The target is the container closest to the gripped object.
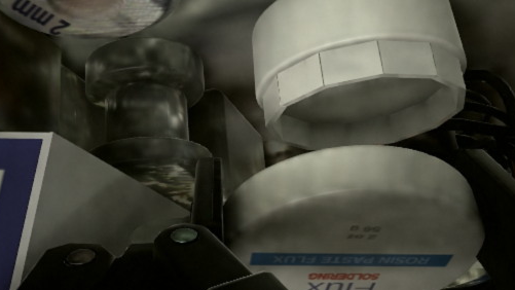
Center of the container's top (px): (364, 117)
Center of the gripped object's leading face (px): (342, 219)
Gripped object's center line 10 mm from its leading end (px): (348, 254)
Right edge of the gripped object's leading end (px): (471, 199)
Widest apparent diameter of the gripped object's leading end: 256 px
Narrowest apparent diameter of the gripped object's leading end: 130 px
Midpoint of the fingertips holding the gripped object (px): (335, 178)
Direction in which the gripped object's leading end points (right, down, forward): [-0.03, -0.76, 0.65]
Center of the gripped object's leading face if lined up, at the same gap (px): (383, 223)
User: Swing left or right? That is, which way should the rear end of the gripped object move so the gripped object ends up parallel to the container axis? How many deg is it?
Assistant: 2 degrees left
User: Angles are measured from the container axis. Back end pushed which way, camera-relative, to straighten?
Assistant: Away from the camera.
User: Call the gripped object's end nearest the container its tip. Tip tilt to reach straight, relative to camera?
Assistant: 19° toward the camera.
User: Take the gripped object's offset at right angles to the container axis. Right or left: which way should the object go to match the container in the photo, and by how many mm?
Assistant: Right, 10.2 mm
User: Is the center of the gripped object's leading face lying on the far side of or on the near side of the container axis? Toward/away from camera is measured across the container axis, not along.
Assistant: Near side
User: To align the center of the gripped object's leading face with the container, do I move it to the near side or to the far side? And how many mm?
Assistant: 12.7 mm to the far side
